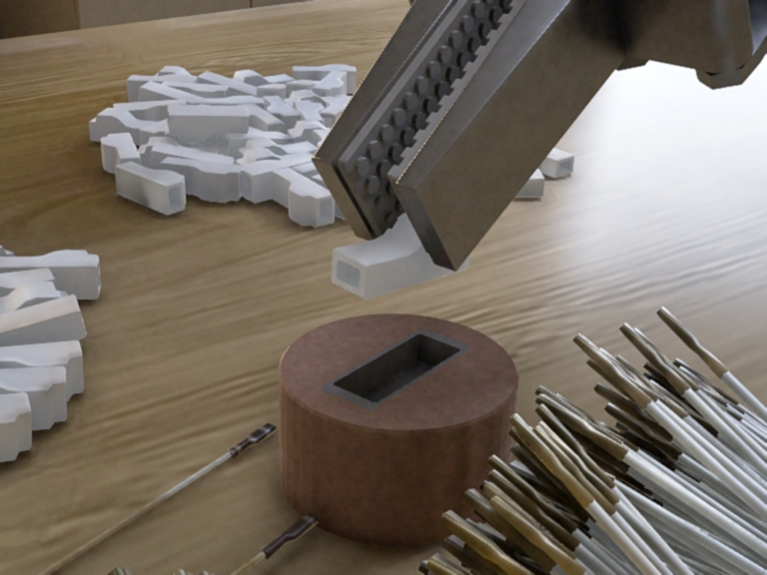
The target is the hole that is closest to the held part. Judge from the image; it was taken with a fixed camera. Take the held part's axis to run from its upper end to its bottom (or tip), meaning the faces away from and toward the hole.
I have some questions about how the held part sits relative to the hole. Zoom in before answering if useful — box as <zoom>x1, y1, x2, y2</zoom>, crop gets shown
<zoom>240, 150, 580, 490</zoom>
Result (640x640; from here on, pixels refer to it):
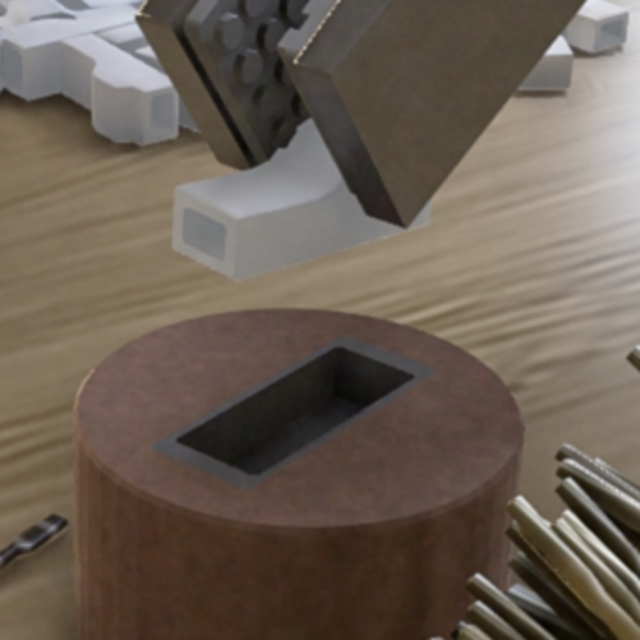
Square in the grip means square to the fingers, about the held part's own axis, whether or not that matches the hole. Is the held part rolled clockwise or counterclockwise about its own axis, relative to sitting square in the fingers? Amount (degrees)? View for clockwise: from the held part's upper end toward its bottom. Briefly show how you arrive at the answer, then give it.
Across its bottom, its midline runs from x=270, y=222 to x=338, y=253
Square in the fingers, that would run from x=265, y=223 to x=343, y=252
So it's rolled about 8° clockwise
So: clockwise, 8°
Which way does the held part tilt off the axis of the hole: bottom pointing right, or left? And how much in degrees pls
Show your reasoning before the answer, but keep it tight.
Bottom at x=303, y=237
10 mm back along its center line: x=311, y=142
If it were straight, that would be at x=307, y=144
The difference has a component of 3.7 px right
At about 10.27 px/mm, that's 3.7 / 10.27 = 0.4 mm
Its upper end leans asin(0.4 / 10) = 2° that way, so its bottom points left
So: left, 2°
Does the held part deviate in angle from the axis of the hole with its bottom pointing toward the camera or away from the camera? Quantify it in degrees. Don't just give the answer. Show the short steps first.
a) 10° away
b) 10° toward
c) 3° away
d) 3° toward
If it were straight, the held part would be seen about 65° from end-on
It's seen about 68° from end-on
Its upper end leans 68 - 65 = 3° away from the camera, so its bottom points toward the camera
So: d
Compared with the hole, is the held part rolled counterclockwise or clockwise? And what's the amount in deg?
clockwise, 9°
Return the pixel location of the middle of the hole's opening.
x=299, y=407
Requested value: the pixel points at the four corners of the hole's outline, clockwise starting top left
x=172, y=440, x=337, y=345, x=417, y=376, x=255, y=476
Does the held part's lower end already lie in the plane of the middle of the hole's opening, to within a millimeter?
no
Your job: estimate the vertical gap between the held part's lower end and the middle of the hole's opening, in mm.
19.5 mm
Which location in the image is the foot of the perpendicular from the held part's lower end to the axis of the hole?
x=305, y=236
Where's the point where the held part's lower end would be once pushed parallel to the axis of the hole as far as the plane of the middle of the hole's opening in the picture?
x=297, y=409
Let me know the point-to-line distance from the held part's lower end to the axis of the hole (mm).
0.5 mm
